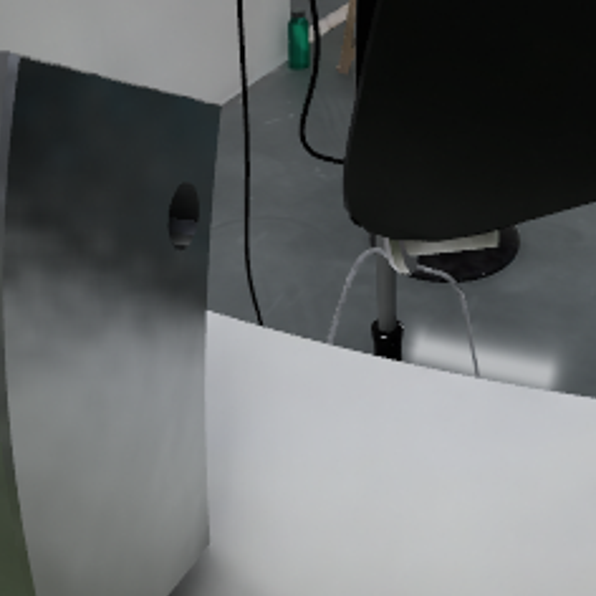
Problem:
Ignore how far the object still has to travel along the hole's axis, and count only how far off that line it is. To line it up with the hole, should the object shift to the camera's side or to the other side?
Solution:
the other side
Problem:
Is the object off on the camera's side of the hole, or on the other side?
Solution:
the camera's side
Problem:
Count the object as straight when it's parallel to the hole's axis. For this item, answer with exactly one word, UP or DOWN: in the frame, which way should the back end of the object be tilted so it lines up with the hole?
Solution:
DOWN
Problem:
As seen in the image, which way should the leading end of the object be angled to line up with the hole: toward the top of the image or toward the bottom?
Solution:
top
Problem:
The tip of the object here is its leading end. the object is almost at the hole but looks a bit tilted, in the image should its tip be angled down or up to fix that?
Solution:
its tip should be angled up.
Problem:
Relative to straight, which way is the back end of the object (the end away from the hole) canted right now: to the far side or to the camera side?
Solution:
Camera side
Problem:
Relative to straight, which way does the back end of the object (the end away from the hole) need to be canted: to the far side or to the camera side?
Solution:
Far side
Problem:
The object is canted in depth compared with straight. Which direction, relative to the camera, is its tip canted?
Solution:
Away from the camera
